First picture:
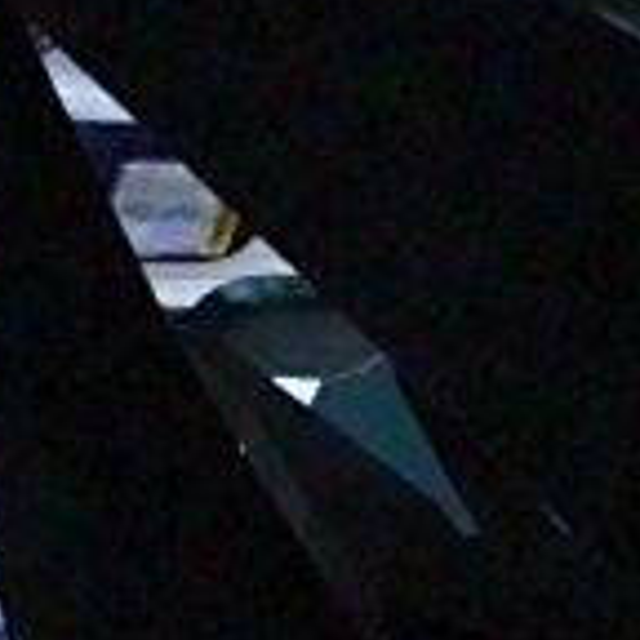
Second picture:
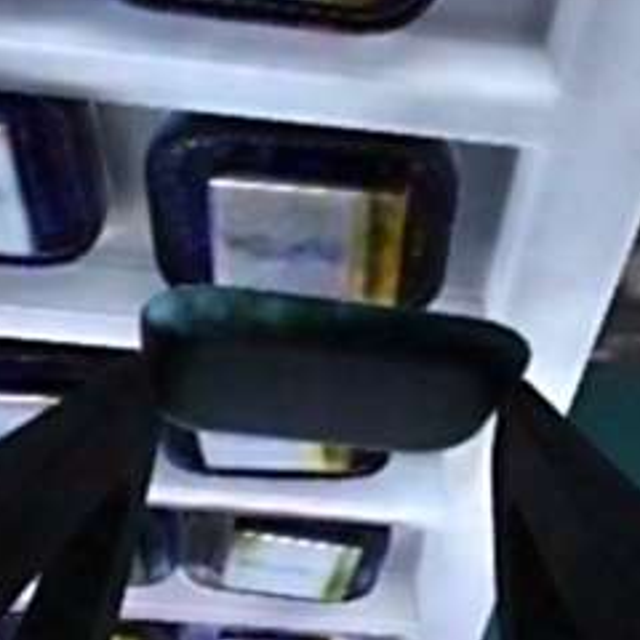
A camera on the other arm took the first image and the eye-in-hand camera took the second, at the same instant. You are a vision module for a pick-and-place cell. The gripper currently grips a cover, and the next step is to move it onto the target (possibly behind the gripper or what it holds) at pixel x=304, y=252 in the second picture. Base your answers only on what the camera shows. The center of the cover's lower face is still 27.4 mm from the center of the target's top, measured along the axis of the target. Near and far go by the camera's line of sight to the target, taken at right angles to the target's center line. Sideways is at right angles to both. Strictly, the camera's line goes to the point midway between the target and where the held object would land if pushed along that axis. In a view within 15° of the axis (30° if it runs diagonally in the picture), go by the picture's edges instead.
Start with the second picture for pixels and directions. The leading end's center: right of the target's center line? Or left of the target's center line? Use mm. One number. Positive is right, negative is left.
5.1
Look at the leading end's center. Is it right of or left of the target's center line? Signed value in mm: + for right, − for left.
5.1
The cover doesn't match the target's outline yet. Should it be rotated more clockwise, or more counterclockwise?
It should be rotated more counterclockwise.
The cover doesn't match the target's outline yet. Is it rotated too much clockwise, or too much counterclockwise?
It's rotated too much clockwise.
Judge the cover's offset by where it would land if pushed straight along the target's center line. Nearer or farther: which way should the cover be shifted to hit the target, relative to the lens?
Farther
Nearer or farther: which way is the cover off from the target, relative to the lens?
Nearer
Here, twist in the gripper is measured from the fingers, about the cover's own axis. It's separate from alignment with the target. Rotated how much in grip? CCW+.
-8°
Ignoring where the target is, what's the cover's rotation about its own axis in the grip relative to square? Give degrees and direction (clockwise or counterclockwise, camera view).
8° clockwise
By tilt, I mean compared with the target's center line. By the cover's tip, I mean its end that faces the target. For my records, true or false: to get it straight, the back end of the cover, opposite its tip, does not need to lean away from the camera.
True
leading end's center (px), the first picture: [289, 320]
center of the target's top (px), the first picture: [175, 214]
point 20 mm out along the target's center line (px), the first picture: [230, 308]
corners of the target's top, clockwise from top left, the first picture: [122, 168], [262, 167], [227, 259], [90, 260]
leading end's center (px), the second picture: [329, 370]
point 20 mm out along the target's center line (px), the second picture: [291, 356]
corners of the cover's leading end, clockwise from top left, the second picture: [136, 272], [556, 325], [466, 441], [143, 407]
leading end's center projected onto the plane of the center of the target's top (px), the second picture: [342, 221]
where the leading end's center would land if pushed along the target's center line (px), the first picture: [210, 190]
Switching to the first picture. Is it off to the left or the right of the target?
right
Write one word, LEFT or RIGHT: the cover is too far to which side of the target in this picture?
RIGHT
